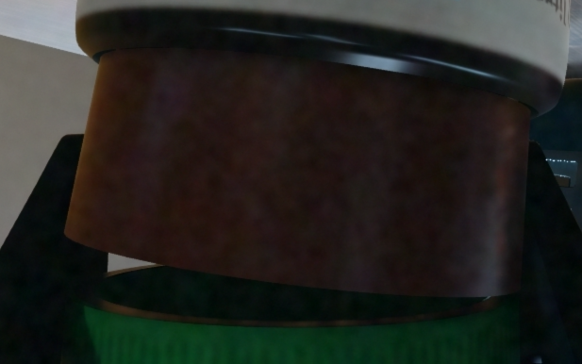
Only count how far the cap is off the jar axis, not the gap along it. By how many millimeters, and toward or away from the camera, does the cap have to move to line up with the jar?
18.9 mm toward the camera.
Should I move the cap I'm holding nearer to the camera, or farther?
I should move it nearer.
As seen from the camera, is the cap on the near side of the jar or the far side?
far
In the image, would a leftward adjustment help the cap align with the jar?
Yes
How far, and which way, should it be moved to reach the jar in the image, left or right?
0.8 mm left
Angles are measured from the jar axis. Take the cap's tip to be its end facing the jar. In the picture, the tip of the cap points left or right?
left
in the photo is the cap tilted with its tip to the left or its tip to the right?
left
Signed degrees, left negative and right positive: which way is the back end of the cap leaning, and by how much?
+6.3°
